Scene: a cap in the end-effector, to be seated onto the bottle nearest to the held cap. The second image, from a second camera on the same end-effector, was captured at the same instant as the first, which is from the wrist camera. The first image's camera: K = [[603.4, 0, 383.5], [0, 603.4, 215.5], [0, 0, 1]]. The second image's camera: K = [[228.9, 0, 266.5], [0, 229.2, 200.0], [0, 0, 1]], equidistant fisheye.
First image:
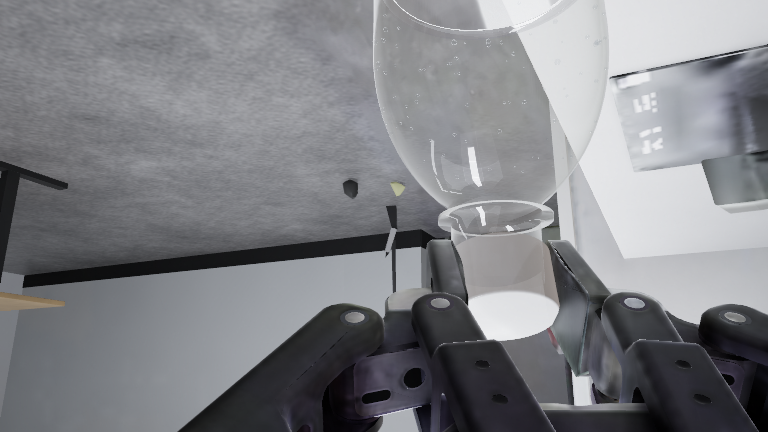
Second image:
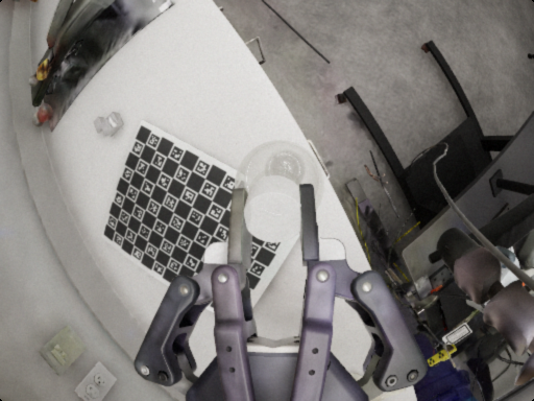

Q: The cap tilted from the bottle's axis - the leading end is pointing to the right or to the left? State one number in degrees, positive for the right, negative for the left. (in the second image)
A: -1
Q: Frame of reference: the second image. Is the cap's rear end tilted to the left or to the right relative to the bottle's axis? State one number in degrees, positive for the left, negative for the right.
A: -1
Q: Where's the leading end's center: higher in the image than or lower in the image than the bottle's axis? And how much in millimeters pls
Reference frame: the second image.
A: 0 mm
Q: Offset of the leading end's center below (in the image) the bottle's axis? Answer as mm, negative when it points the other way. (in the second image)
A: 0
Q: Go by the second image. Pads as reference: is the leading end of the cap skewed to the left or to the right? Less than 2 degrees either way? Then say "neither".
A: neither
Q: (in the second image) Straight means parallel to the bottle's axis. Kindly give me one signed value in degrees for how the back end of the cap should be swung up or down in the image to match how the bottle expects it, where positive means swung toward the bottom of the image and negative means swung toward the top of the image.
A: -20°
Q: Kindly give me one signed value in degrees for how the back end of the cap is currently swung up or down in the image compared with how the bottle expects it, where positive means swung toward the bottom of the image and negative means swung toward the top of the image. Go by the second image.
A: +20°
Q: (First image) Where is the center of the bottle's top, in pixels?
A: [495, 224]
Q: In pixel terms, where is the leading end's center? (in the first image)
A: [497, 261]
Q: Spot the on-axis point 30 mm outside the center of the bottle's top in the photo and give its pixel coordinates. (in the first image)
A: [500, 328]
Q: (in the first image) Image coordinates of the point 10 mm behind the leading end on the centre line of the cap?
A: [501, 292]
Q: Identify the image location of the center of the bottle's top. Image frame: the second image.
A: [276, 196]
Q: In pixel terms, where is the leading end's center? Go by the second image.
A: [275, 200]
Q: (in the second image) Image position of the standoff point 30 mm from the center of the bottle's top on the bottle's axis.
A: [272, 207]
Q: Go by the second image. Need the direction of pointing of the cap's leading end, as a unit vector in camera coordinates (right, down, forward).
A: [0.07, -0.51, 0.86]
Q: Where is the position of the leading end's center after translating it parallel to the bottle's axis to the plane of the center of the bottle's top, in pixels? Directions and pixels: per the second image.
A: [276, 196]
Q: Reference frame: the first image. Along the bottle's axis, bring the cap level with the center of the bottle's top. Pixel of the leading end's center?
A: [495, 223]
